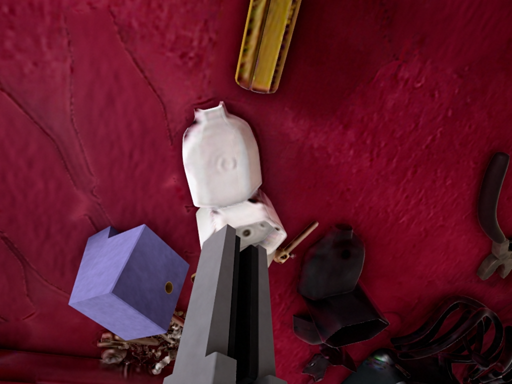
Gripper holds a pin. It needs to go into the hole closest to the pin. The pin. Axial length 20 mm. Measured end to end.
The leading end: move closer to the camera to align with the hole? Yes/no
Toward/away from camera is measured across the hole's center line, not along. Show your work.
Leading end at [193, 279], hole at [169, 287]
Gap along the axis ≈ 19.1 mm
Pushed straight in, it lands at [157, 289]
Its miss has a component of 11.6 px closer to the camera
Scale that way ≈ 1.77 px/mm
Offset = 11.6 / 1.77 = 6.6 mm
Answer: No

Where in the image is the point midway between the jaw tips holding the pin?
[235, 248]

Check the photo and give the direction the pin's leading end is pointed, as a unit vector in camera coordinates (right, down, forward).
[-0.75, 0.49, 0.43]

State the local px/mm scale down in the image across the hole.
2.4
